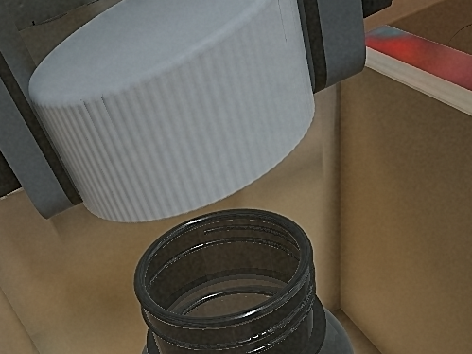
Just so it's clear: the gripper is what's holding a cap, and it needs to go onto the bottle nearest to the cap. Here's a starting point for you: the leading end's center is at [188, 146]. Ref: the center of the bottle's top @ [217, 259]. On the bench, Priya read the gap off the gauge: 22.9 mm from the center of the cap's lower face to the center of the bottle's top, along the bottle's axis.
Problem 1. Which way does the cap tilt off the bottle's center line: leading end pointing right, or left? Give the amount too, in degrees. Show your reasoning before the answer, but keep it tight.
Leading end at [188, 146]
10 mm back along its center line: [166, 84]
If it were straight, that would be at [174, 81]
The difference has a component of 8.2 px left
At about 7.28 px/mm, that's 8.2 / 7.28 = 1.1 mm
Its rear end leans asin(1.1 / 10) = 6° that way, so its leading end points right
Answer: 6 degrees right

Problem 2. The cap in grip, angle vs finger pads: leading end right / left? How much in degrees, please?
0 degrees
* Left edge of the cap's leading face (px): [81, 190]
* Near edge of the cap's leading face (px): [200, 209]
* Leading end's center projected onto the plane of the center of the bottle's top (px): [212, 261]
